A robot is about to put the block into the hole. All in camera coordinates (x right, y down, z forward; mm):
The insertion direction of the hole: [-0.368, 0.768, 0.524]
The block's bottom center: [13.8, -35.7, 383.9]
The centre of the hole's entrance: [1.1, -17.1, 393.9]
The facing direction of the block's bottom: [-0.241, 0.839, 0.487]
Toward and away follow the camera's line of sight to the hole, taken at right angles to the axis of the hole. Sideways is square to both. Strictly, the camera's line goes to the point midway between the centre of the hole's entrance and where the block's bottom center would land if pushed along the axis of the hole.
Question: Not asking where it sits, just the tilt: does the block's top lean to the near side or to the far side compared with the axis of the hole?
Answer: Far side
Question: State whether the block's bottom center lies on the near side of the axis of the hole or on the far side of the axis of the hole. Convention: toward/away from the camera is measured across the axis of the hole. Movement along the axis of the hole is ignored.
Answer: Far side
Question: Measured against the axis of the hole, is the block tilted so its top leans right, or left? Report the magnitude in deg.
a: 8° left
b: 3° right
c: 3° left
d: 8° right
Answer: a
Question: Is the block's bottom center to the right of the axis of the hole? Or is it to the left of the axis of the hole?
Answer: Right
